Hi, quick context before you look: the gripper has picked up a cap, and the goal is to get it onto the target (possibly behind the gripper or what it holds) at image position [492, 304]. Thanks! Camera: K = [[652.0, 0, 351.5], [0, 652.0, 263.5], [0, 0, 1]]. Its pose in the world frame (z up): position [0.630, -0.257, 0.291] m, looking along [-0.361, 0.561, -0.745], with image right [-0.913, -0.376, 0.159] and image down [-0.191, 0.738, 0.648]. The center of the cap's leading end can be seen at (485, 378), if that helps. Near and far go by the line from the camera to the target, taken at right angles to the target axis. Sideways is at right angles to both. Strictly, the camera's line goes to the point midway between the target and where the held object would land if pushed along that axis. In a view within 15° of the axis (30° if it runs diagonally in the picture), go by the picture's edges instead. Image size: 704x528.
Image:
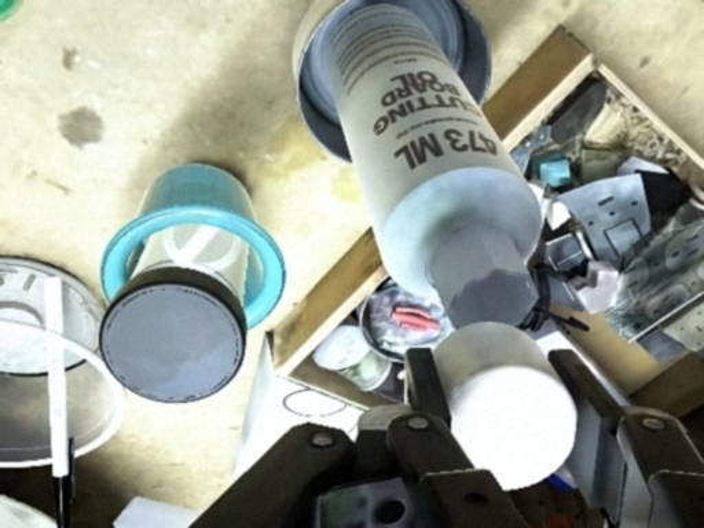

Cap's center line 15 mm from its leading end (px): (497, 407)
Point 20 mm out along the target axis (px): (517, 359)
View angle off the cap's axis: 29 degrees
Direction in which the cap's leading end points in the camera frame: [0.00, -0.29, 0.96]
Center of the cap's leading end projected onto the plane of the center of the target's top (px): (464, 326)
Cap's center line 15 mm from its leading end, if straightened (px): (504, 426)
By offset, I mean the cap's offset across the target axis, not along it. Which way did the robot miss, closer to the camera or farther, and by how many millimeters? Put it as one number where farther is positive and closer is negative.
+4.1 mm
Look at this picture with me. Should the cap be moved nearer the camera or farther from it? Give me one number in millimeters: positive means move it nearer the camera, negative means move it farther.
+4.1 mm
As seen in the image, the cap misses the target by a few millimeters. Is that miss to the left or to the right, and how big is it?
To the left, 9.5 mm
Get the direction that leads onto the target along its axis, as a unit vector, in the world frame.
[0.00, 0.00, -1.00]
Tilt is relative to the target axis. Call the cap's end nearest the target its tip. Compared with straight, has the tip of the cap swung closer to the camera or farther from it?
farther
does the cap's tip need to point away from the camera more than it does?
no
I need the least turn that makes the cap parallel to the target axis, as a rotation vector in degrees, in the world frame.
[-19, -17, 0]
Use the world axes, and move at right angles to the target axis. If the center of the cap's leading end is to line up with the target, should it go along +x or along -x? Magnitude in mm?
3.8 mm -x
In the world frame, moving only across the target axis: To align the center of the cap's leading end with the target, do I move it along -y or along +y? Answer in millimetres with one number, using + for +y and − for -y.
-9.6
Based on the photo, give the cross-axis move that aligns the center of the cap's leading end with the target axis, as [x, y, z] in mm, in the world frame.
[-3.8, -9.6, 0.0]
